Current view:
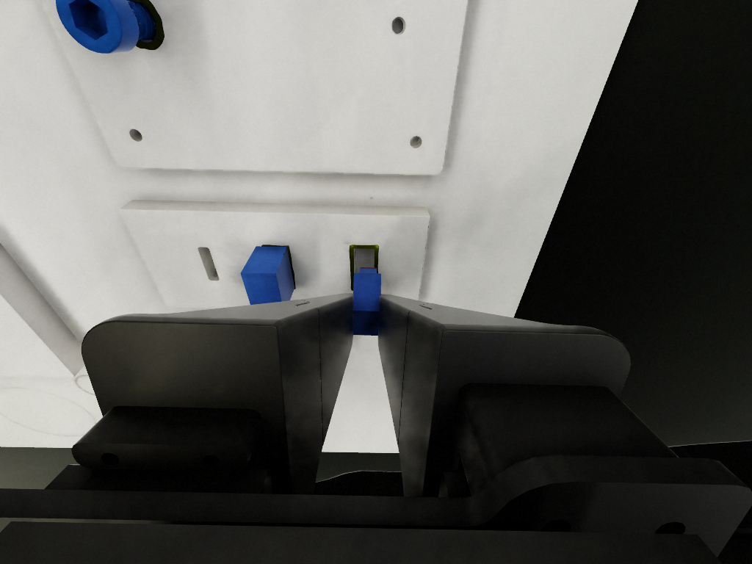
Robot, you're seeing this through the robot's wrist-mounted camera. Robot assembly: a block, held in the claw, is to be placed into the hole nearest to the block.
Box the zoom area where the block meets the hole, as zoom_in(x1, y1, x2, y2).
zoom_in(300, 240, 440, 380)
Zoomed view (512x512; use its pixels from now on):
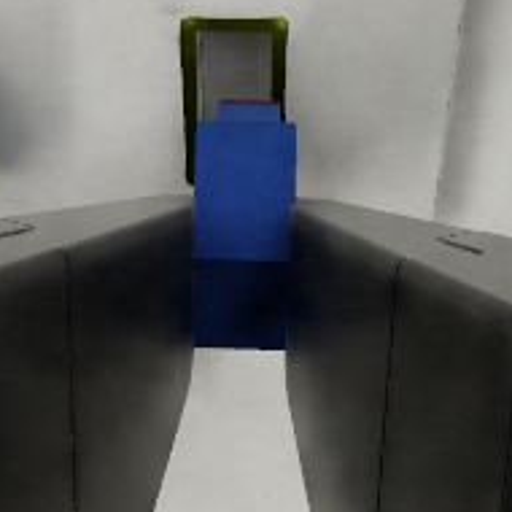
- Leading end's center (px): [246, 177]
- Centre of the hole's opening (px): [233, 108]
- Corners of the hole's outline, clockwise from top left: [194, 30], [273, 32], [269, 178], [197, 177]
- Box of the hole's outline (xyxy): [194, 30, 273, 178]
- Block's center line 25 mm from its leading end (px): [239, 297]
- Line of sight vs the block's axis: 26.5°
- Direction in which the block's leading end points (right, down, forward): [0.00, -0.43, 0.90]
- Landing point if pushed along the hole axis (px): [248, 137]

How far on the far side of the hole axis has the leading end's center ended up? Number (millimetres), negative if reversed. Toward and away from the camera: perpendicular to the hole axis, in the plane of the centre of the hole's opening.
4

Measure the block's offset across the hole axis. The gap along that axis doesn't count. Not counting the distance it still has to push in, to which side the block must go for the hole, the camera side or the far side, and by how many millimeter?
To the camera side, 4 mm.

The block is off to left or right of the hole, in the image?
Right

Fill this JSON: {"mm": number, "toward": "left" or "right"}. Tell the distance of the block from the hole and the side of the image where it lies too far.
{"mm": 2, "toward": "right"}

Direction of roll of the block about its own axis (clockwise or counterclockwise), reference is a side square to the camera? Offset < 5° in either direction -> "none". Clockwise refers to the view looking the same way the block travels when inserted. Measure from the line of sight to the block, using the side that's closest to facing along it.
none

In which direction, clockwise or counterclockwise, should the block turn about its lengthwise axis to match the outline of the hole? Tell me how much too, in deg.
Counterclockwise, 1.1°

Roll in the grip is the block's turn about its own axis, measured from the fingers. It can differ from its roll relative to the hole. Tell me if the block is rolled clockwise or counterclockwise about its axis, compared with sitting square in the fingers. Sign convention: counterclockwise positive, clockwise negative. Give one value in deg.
-0.6

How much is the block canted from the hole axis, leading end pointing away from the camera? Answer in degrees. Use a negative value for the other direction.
12.8

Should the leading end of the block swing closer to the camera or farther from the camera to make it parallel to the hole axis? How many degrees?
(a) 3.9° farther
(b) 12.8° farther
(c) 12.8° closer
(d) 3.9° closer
c
